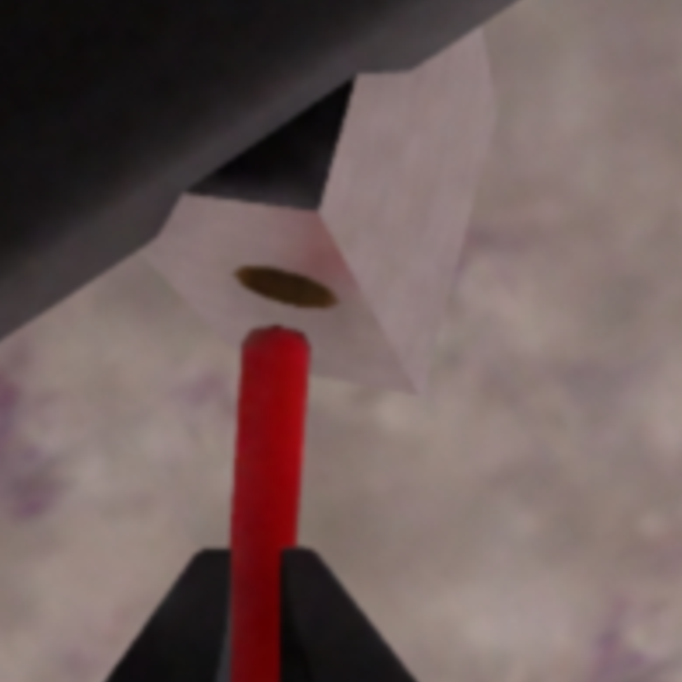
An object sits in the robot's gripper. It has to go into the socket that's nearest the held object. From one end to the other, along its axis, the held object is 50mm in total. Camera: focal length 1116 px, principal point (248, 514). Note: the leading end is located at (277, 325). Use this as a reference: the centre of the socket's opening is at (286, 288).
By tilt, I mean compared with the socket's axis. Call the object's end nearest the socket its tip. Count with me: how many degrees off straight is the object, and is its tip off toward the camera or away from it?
15 degrees, toward the camera.

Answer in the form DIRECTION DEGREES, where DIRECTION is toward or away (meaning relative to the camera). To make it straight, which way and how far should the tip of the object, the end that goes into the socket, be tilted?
away 15

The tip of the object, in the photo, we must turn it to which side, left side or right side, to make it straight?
right

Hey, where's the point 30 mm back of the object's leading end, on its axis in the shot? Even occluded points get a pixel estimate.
(256, 645)

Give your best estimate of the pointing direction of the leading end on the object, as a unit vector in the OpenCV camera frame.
[0.06, -0.99, -0.15]

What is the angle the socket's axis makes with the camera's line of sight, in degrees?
73 deg

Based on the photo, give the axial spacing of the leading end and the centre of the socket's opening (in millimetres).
2.6 mm

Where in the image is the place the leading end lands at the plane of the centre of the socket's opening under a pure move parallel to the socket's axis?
(285, 297)
